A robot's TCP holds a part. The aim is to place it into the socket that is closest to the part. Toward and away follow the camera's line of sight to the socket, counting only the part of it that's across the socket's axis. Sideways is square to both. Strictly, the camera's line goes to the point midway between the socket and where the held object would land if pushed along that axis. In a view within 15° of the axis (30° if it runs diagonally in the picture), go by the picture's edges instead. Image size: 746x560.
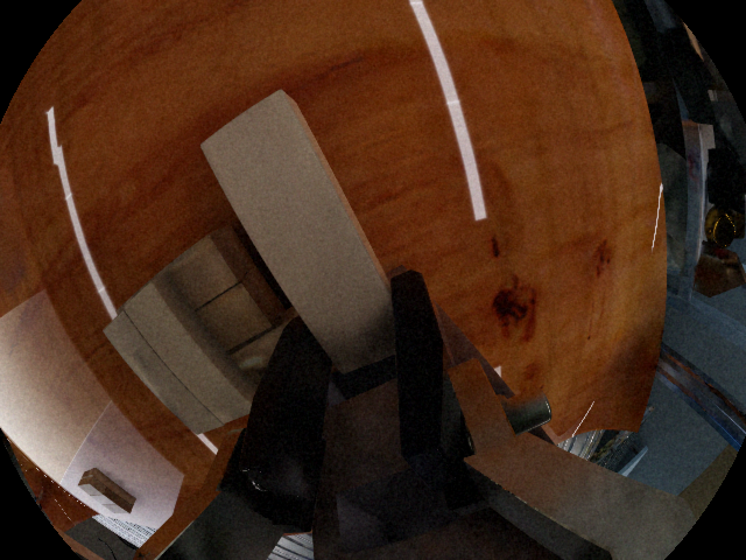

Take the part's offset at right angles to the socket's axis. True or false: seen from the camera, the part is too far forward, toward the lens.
False

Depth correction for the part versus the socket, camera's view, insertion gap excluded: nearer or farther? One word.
nearer

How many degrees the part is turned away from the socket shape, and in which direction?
8° clockwise

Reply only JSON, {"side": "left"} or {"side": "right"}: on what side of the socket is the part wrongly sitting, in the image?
{"side": "right"}

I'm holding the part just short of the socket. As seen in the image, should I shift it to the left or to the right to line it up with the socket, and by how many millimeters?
To the left, 8.6 mm

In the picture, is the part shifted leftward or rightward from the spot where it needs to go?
It's shifted rightward.
